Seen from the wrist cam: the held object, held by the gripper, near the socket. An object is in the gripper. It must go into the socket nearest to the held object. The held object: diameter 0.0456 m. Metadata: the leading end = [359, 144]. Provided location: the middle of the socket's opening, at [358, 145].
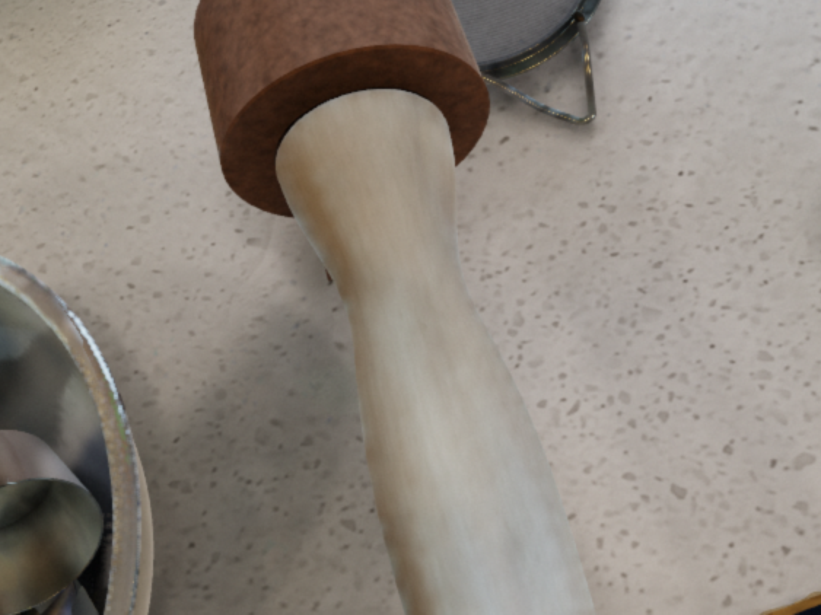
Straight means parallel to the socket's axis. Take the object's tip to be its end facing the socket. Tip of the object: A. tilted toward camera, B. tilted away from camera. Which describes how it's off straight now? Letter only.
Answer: B
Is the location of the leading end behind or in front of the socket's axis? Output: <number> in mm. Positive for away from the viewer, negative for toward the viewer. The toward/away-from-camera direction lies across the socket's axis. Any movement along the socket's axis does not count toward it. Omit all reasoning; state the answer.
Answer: -9.9
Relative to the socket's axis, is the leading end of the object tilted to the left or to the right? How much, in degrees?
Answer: 0 degrees
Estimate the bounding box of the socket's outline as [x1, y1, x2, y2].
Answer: [274, 87, 441, 193]
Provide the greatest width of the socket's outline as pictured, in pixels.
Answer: 172
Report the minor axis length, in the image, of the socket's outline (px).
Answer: 98
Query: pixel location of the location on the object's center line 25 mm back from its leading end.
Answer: [382, 222]
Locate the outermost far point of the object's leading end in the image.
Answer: [374, 191]
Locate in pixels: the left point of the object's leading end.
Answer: [279, 169]
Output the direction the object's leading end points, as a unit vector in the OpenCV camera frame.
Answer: [-0.24, -0.83, 0.50]
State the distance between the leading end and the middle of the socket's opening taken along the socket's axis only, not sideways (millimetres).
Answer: 6.9
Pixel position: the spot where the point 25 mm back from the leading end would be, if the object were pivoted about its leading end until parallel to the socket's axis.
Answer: [384, 225]
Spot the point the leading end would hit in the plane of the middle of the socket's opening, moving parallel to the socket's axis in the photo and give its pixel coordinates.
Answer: [353, 124]
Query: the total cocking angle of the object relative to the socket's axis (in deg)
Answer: 4
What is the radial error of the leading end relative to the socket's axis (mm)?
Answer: 9.9
